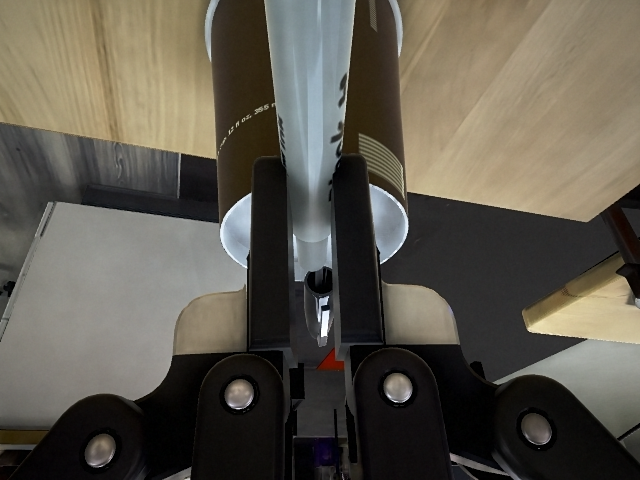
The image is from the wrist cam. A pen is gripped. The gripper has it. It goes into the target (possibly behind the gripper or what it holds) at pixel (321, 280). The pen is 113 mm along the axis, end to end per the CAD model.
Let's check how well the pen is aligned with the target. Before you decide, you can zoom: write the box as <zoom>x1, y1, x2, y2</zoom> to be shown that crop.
<zoom>200, 180, 370, 350</zoom>
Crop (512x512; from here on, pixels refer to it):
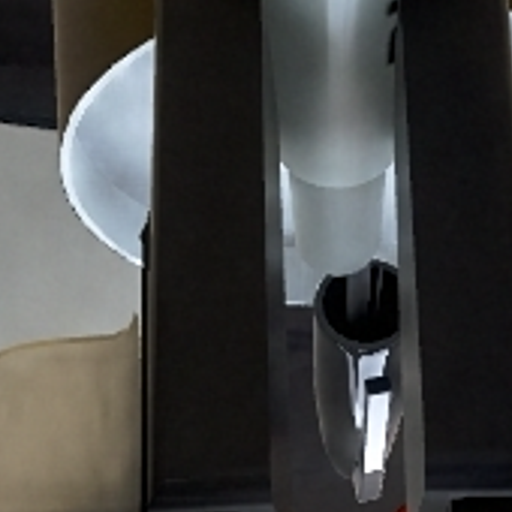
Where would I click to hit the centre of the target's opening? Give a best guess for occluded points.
(366, 303)
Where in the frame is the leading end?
(337, 235)
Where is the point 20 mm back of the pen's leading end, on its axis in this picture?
(337, 155)
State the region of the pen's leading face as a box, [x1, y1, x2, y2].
[294, 194, 381, 276]
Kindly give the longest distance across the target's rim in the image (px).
88
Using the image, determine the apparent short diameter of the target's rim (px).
77
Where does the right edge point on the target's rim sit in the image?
(410, 304)
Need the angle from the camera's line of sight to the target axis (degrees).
28
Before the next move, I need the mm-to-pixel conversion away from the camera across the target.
7.6
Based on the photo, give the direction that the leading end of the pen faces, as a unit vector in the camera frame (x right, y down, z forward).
[-0.01, 0.39, 0.92]
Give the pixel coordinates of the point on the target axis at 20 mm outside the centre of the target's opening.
(372, 212)
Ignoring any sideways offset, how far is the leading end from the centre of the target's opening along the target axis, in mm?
19.6 mm
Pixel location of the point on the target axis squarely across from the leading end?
(372, 214)
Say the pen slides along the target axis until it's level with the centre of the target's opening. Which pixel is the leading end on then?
(335, 322)
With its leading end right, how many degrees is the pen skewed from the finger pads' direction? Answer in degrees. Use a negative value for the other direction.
0
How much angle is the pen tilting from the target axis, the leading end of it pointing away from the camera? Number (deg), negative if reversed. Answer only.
11
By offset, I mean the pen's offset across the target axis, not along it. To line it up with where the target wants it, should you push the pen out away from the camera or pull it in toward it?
Push out
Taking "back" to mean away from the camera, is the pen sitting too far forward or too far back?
too far forward
